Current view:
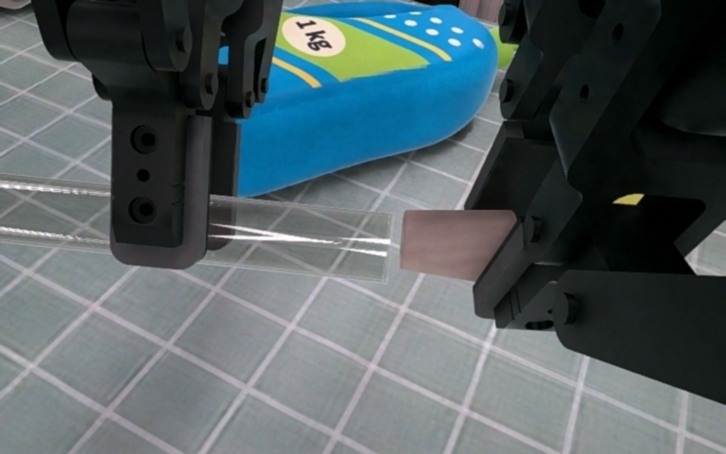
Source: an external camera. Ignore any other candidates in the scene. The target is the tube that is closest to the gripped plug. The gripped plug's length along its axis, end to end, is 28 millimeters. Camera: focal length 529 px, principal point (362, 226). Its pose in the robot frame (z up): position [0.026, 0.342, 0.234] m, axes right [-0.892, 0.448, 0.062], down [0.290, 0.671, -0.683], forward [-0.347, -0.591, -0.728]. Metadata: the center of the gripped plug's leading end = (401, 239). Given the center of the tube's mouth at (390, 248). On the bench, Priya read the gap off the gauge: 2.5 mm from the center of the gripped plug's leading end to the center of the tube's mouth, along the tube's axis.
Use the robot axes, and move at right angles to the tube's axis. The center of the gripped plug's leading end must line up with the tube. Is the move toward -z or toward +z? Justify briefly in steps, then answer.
Move toward the bottom of the picture ≈ 2.7 mm, along [0.39, 0.64, -0.67]
Move further from the camera ≈ 7.0 mm, along [-0.36, -0.56, -0.75]
z: 2.7 × -0.67 + 7.0 × -0.75 = -7.1 mm
Final answer: -z
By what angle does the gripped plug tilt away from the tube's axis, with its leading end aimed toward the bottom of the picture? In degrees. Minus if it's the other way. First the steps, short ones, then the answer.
Leading end at (401, 239)
20 mm back along its center line: (479, 246)
If it were straight, that would be at (479, 247)
The difference has a component of 1.6 px toward the top of the picture
At about 3.89 px/mm, that's 1.6 / 3.89 = 0.4 mm
Its tail end leans asin(0.4 / 20) = 1° that way, so its leading end points toward the bottom of the picture
Final answer: 1
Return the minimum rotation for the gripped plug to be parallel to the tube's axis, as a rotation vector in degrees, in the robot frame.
[-1, -1, -1]
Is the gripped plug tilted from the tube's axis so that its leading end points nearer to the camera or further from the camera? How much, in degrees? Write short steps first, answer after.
Leading end at (401, 239)
20 mm back along its center line: (479, 246)
If it were straight, that would be at (479, 247)
The difference has a component of 0.1 px nearer to the camera
At about 0.79 px/mm, that's 0.1 / 0.79 = 0.1 mm
Its tail end leans asin(0.1 / 20) = 0° that way
Final answer: 0°
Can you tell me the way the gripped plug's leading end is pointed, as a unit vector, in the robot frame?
[0.86, -0.52, -0.03]
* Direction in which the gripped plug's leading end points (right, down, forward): [-1.00, -0.08, 0.03]
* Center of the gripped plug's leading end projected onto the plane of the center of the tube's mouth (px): (392, 238)
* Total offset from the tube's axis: 7.5 mm
